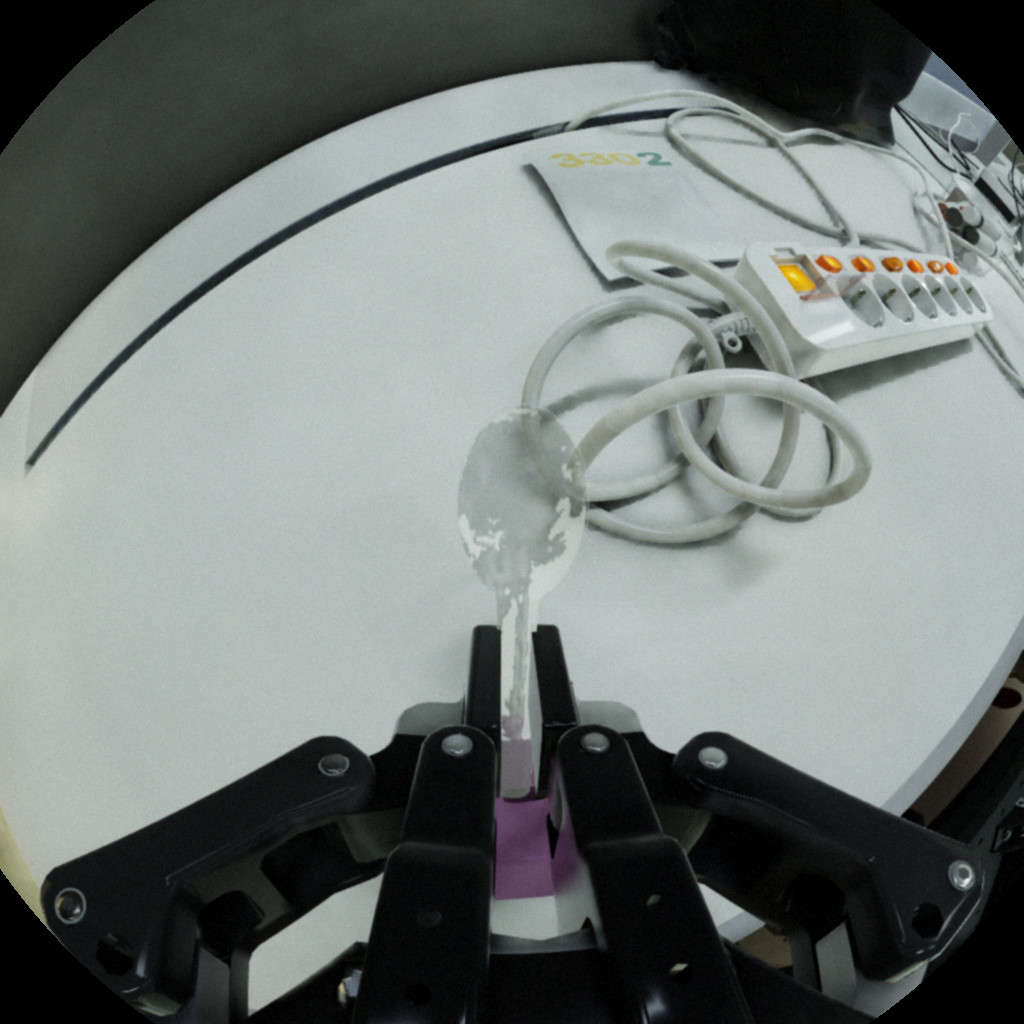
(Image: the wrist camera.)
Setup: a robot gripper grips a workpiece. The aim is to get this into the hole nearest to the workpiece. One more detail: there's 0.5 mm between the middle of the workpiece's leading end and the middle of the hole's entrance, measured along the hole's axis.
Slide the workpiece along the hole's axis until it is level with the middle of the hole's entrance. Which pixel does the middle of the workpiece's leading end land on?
(510, 796)

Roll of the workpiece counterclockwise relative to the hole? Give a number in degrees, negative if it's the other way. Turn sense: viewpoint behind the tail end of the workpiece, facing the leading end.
-7

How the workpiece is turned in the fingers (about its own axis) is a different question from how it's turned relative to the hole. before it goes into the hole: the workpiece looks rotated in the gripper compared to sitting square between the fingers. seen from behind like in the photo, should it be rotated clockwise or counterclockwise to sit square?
counterclockwise

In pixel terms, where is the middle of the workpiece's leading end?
(510, 795)

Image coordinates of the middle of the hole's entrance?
(526, 794)

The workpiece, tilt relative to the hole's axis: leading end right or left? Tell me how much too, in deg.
Left, 13°

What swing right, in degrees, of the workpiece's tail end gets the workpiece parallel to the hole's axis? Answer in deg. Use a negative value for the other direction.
-13

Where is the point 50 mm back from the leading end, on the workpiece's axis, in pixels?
(515, 687)

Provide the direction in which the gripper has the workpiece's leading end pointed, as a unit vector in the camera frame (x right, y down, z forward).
[-0.03, 0.95, 0.30]

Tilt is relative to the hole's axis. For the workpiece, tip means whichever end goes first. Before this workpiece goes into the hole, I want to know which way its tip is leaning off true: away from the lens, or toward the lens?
Away from the lens

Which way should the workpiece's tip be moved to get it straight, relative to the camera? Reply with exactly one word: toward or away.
toward

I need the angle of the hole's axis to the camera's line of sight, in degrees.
36°
